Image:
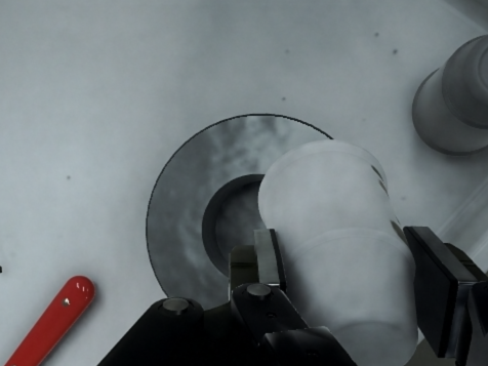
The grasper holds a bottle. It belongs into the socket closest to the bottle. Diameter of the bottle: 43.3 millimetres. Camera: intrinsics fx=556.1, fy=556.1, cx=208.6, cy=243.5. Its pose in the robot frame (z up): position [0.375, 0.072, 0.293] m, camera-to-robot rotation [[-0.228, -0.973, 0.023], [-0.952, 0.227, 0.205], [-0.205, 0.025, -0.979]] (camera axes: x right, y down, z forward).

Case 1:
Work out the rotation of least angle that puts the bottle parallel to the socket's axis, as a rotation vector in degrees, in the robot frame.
[-1, 39, 0]

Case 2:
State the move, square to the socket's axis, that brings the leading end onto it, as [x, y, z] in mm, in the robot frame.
[-5.2, 29.1, 0.0]

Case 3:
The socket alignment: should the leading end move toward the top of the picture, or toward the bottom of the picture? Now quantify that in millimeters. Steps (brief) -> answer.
Leading end at [321, 195], socket at [256, 230]
Gap along the axis ≈ 38.8 mm
Pushed straight in, it lands at [322, 201]
Its miss has a component of 28.6 px toward the top of the picture
Scale that way ≈ 2.41 px/mm
Offset = 28.6 / 2.41 = 11.9 mm
=> Down, 11.9 mm

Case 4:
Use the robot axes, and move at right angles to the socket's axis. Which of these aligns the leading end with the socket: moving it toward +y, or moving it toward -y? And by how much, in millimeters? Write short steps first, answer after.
Move to the right ≈ -27.1 mm, along [-0.23, -0.97, 0.00]
Move toward the bottom of the picture ≈ 11.8 mm, along [-0.97, 0.23, 0.00]
y: -27.1 × -0.97 + 11.8 × 0.23 = 29.0 mm
=> +y, 29.0 mm

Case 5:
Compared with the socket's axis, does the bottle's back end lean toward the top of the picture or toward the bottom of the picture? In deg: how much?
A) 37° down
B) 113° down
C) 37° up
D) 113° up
A

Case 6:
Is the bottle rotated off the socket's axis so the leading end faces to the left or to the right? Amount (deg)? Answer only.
Left, 9°

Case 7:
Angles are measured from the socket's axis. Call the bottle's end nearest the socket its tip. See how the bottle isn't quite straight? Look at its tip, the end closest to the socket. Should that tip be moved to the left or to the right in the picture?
Right

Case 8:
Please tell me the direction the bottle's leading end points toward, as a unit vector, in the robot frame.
[0.62, 0.01, -0.78]
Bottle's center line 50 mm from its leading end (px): [349, 297]
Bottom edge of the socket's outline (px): [255, 285]
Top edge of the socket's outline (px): [256, 173]
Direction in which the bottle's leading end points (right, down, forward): [0.01, -0.62, 0.78]
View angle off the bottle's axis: 35°
